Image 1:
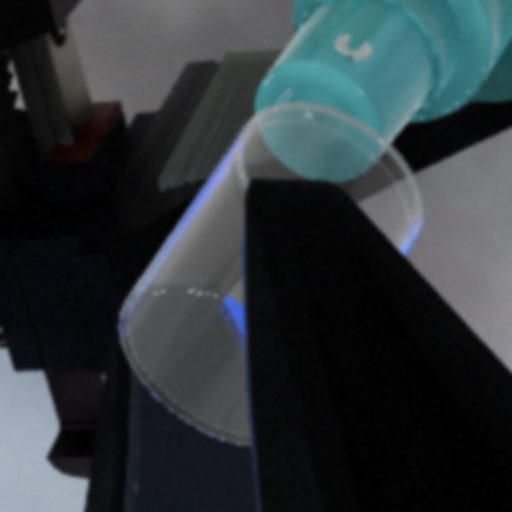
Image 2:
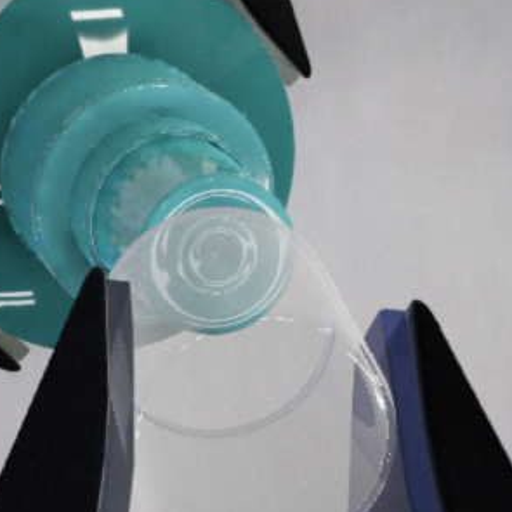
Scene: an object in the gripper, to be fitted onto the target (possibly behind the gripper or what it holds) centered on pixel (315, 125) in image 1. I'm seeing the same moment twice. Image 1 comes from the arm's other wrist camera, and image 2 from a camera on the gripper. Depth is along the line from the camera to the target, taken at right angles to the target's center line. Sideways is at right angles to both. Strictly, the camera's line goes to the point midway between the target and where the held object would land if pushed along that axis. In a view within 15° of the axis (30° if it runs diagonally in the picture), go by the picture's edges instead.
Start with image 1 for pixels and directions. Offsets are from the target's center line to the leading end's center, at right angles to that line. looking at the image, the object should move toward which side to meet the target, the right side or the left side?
the left side

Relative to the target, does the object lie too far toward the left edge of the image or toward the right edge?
It lies too far toward the right edge.

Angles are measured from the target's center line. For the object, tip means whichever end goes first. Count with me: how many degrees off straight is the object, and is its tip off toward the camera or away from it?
8.1 degrees, toward the camera.

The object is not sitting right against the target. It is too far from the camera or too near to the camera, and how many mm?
Too far from the camera, by 1.6 mm.
